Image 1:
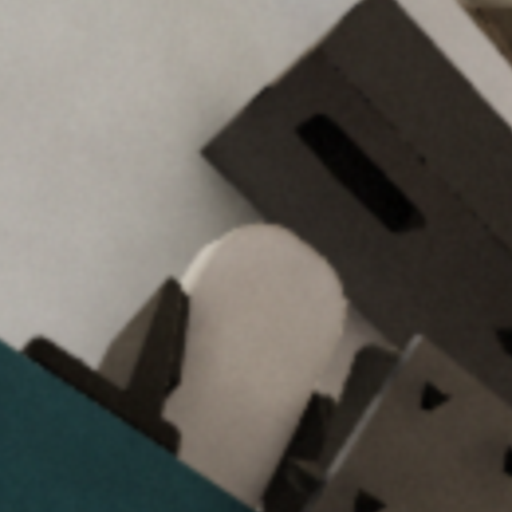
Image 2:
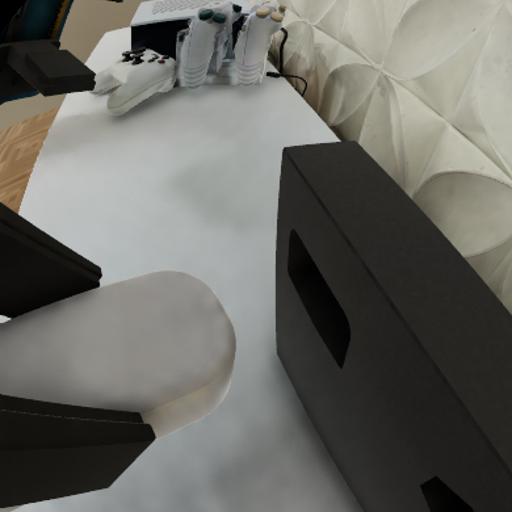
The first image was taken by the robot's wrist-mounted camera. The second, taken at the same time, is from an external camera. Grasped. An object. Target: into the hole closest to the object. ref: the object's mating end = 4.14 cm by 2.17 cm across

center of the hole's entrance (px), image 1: (359, 176)
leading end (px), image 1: (293, 250)
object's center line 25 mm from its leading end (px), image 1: (252, 325)
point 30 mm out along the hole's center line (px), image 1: (295, 250)
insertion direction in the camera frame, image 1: [0.62, -0.69, 0.37]
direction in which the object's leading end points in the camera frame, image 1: [0.42, -0.74, 0.53]
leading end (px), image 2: (222, 325)
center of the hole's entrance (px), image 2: (313, 296)
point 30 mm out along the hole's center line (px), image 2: (224, 325)
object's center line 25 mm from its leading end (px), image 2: (145, 353)
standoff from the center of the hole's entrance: 31 mm
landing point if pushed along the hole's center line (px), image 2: (313, 295)
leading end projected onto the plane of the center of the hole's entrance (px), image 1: (359, 175)
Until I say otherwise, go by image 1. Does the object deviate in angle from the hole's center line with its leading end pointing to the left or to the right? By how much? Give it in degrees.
11° left
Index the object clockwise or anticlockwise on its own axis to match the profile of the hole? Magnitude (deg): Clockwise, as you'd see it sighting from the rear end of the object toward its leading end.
2° anticlockwise
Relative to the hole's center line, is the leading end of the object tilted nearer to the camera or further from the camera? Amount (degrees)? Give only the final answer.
11° further
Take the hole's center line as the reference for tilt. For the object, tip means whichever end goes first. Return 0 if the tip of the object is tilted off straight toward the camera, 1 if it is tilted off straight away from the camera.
1
